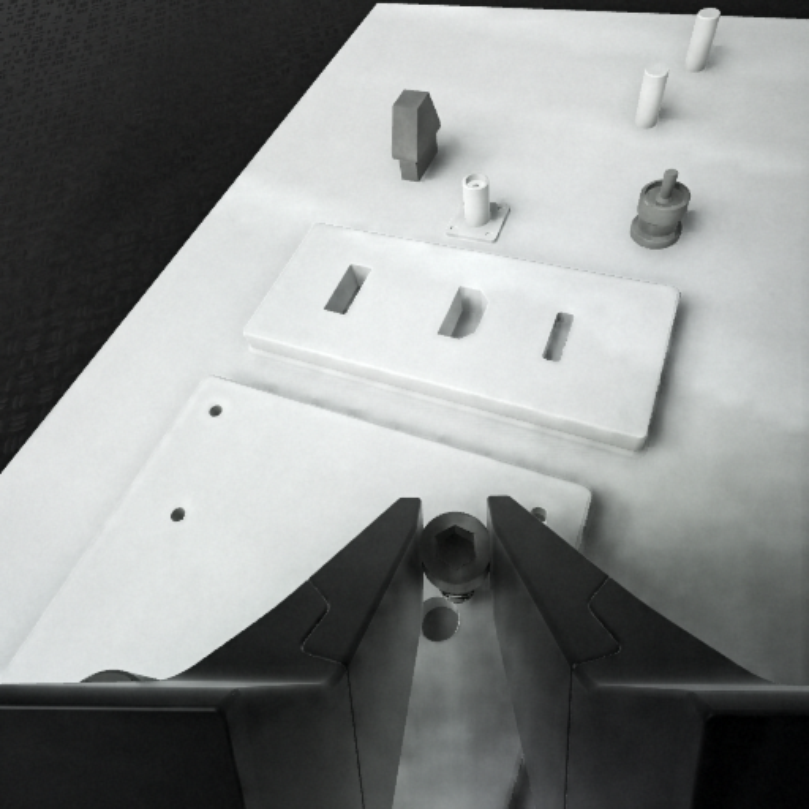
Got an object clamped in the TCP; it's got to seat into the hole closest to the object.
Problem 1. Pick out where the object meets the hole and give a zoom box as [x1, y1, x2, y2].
[370, 480, 540, 650]
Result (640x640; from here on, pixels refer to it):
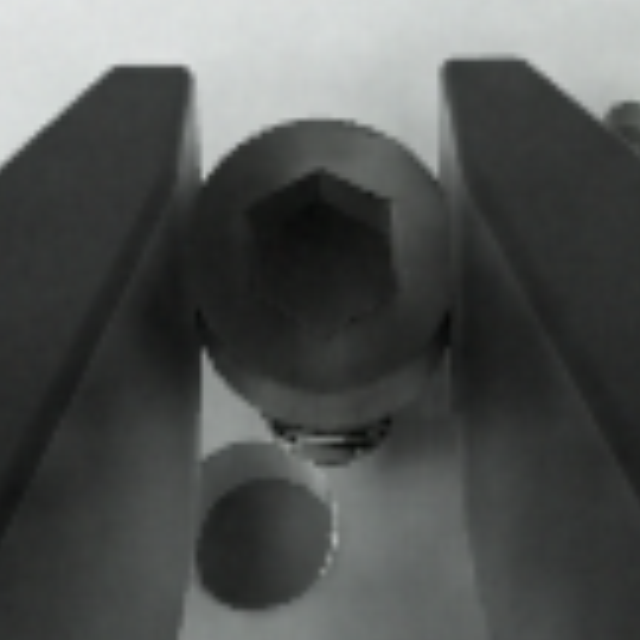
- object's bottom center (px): (327, 390)
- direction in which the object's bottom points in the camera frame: [0.09, 0.50, 0.86]
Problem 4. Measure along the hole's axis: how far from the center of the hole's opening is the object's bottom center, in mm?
Unclear when looking along the axis: about 0 to 12 mm. A look from the side would settle it.
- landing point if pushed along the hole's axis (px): (328, 395)
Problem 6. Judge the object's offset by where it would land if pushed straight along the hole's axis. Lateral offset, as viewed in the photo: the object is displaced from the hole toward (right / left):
Right
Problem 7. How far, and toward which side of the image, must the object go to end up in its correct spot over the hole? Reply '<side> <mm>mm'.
left 4.5mm
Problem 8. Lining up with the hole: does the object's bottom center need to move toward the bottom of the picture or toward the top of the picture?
down
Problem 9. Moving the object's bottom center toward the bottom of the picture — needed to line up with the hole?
yes
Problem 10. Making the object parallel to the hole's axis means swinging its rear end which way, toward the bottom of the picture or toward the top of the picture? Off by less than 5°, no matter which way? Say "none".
none
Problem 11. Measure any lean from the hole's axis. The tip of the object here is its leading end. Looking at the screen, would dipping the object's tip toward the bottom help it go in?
Yes
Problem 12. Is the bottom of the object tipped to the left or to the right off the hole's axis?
left
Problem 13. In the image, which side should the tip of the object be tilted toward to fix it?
Right
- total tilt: 4°
